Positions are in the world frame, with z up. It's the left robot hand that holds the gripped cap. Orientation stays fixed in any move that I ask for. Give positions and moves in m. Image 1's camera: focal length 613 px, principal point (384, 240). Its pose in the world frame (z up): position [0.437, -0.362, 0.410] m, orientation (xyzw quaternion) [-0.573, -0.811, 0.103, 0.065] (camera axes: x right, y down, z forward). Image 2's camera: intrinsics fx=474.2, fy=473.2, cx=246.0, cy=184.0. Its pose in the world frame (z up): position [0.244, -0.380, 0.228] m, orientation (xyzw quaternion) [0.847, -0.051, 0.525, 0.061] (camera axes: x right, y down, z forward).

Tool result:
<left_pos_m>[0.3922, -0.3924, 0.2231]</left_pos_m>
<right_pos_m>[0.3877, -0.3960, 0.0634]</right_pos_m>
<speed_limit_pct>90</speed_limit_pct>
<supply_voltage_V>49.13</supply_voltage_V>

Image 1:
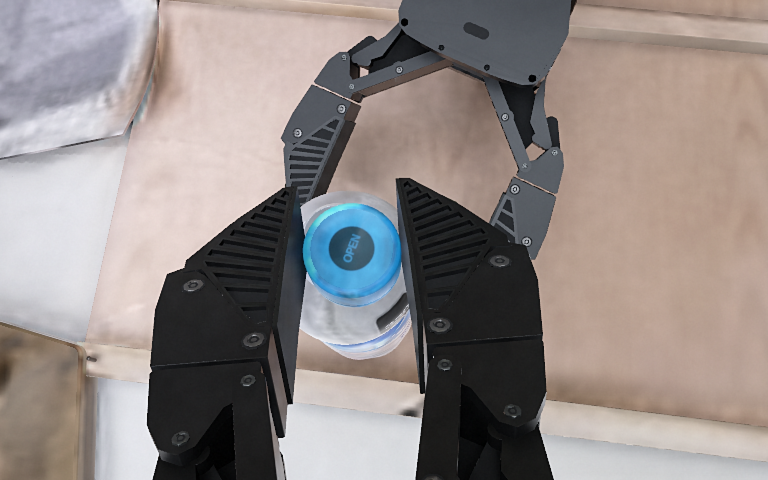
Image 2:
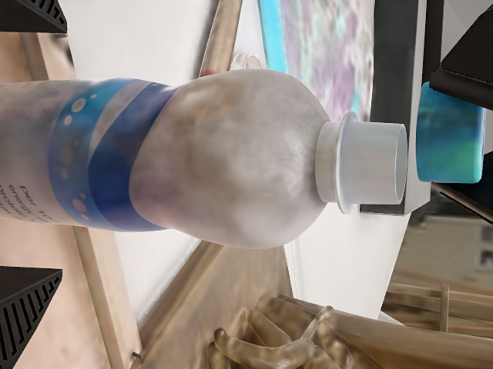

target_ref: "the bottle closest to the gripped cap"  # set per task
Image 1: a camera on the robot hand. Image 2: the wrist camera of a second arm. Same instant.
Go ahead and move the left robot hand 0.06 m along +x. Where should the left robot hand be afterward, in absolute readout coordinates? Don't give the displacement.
[0.4522, -0.3924, 0.2231]
